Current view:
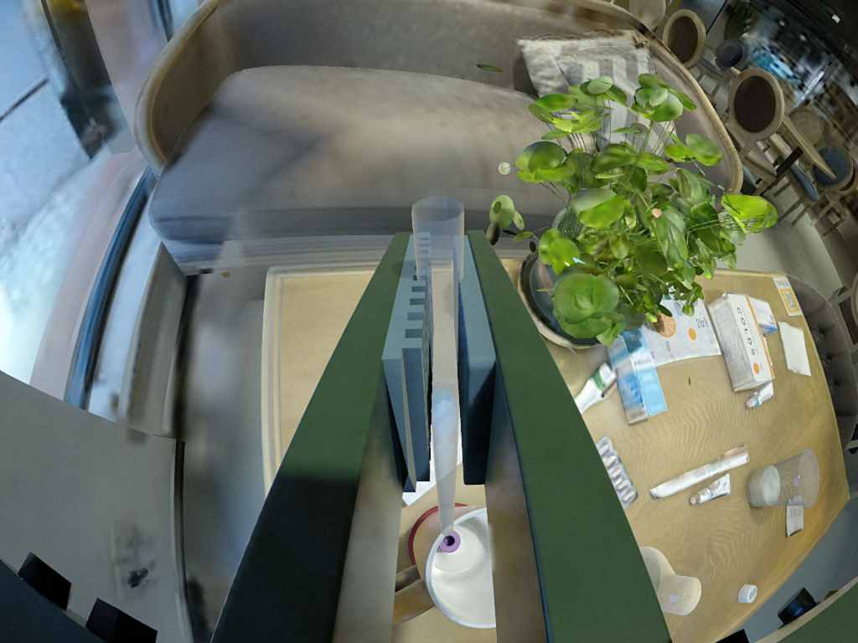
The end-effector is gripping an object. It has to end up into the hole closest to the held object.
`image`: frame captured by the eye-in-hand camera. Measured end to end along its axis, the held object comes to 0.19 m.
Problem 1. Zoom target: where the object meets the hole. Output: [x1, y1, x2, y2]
[400, 470, 500, 570]
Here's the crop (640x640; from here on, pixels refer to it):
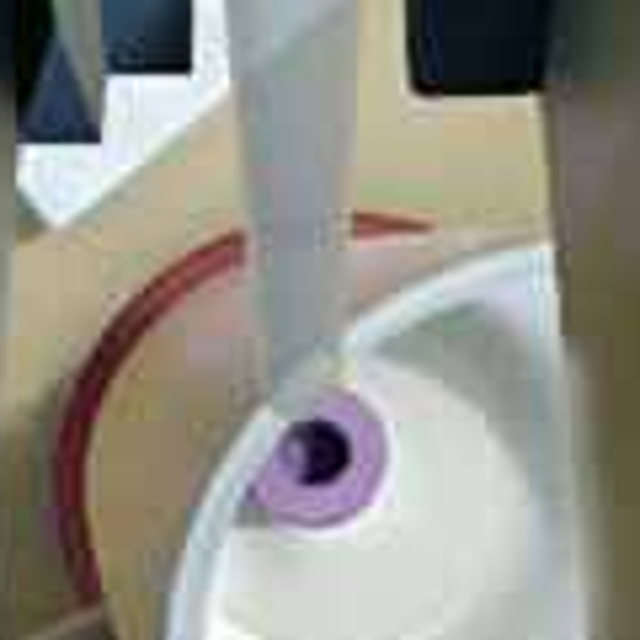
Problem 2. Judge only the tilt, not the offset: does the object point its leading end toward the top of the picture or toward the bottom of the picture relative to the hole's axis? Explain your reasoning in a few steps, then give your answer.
Leading end at (301, 384)
50 mm back along its center line: (298, 240)
If it were straight, that would be at (289, 325)
The difference has a component of 86.1 px toward the top of the picture
At about 13.86 px/mm, that's 86.1 / 13.86 = 6.2 mm
Its back end leans asin(6.2 / 50) = 7° that way, so its leading end points toward the bottom of the picture
So: down
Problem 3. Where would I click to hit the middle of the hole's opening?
(313, 452)
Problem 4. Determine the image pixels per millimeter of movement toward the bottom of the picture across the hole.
7.2
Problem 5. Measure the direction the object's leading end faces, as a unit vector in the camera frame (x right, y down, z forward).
[0.05, 0.69, 0.72]
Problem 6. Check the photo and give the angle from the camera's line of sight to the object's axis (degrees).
12°
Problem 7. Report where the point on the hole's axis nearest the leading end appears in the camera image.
(299, 386)
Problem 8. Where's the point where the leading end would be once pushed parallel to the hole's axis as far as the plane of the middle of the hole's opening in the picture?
(315, 450)
